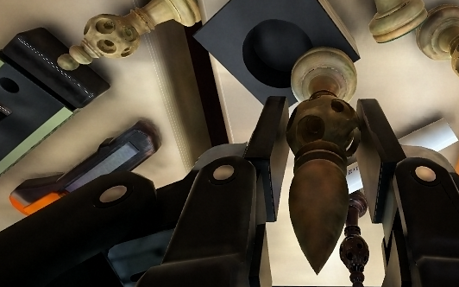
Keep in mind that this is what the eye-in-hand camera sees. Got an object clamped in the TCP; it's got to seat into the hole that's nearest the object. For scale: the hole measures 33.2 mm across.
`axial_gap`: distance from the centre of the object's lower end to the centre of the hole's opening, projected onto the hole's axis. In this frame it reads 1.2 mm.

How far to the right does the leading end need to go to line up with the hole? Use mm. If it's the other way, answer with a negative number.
-22
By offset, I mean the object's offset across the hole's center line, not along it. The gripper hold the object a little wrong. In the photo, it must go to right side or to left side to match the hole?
Left side
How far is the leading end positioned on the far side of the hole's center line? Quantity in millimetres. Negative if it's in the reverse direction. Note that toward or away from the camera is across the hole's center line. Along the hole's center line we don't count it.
+5
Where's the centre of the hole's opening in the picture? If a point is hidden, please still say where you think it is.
x=278, y=56
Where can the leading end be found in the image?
x=323, y=76
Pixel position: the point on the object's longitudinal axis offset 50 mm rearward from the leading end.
x=323, y=143
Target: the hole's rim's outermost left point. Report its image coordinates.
x=242, y=48
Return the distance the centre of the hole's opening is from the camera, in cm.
12.8 cm
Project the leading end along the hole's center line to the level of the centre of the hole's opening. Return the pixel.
x=323, y=75
